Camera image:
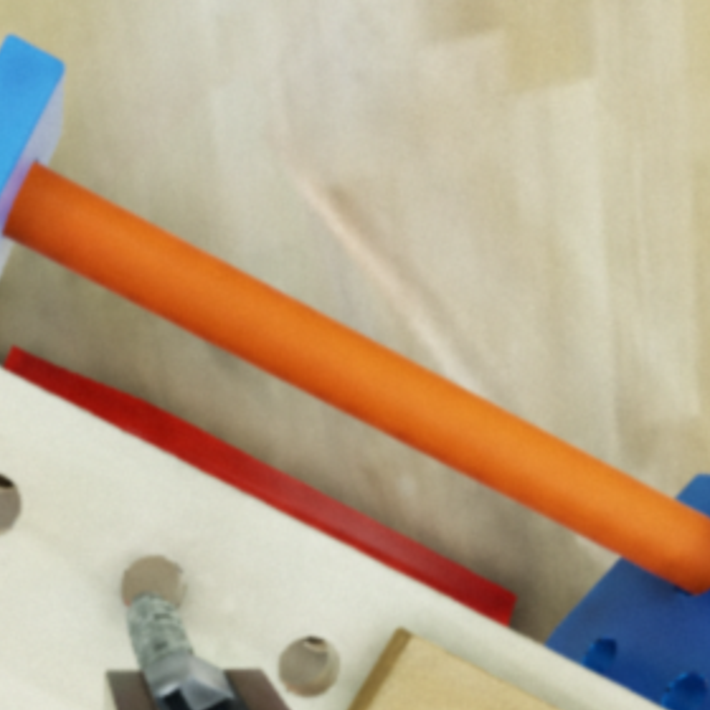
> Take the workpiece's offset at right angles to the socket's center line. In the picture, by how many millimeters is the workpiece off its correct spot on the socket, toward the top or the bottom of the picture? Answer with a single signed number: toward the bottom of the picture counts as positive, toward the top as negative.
+2.7 mm
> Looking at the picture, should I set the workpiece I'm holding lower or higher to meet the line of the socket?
higher
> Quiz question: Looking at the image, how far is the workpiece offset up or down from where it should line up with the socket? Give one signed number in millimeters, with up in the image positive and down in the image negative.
-2.7 mm
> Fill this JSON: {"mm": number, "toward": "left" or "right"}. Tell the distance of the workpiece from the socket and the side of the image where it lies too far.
{"mm": 1.9, "toward": "left"}
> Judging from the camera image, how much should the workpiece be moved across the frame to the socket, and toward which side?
1.9 mm toward the right
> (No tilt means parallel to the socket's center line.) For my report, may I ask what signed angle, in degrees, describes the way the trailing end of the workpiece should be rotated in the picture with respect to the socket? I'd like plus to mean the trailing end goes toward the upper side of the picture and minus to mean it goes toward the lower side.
+12.1°
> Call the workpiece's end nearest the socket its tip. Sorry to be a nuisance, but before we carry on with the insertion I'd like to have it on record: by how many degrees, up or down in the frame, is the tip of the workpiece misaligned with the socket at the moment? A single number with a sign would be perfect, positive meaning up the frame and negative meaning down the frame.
+12.1°
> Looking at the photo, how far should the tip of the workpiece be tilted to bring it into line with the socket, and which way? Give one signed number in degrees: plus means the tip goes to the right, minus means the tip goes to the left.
2.8°
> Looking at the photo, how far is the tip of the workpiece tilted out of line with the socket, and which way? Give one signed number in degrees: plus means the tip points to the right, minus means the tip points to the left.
-2.8°
